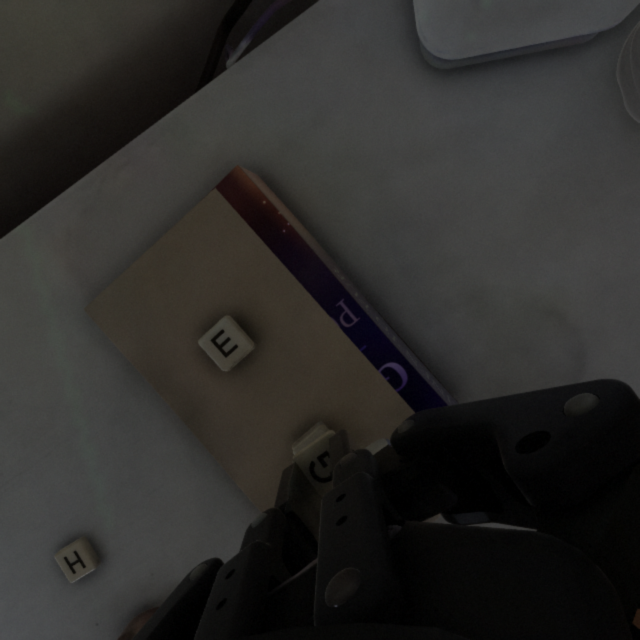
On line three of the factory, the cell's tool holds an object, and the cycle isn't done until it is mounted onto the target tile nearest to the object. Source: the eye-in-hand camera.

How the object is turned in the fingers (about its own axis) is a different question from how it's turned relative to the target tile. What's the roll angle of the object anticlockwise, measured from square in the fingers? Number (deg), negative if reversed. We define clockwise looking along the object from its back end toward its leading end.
0
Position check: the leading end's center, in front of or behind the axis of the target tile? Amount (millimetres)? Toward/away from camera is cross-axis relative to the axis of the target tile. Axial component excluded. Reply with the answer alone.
9.5 mm in front
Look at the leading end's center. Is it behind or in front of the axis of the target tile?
in front
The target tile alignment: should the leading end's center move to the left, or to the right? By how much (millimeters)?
2.9 mm left
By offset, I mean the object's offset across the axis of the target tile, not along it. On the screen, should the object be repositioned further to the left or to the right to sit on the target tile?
It should be repositioned further to the left.
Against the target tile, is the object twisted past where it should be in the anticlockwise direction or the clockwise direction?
clockwise
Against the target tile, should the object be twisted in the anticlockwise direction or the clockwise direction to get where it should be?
anticlockwise
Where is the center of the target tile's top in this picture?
[320, 454]
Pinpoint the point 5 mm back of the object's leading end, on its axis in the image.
[326, 467]
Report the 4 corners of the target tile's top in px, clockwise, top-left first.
[290, 452], [322, 425], [350, 457], [318, 483]
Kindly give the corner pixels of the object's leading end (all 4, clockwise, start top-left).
[291, 456], [331, 427], [361, 468], [320, 497]
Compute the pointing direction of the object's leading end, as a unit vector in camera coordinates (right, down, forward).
[0.00, -0.03, 1.00]
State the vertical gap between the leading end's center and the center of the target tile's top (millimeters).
32.8
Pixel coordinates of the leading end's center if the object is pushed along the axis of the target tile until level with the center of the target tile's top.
[329, 435]
